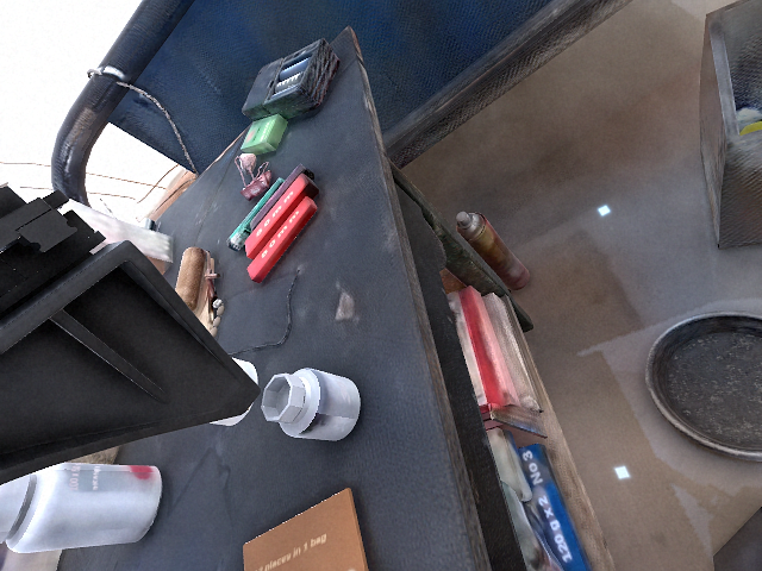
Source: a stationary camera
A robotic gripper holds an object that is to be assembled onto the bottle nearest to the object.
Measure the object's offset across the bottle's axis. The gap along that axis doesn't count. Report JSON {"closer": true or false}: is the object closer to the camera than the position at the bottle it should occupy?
{"closer": false}
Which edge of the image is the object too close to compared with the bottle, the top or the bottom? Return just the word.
bottom
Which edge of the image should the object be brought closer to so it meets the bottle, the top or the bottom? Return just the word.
top
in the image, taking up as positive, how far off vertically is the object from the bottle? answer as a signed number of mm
-1.7 mm
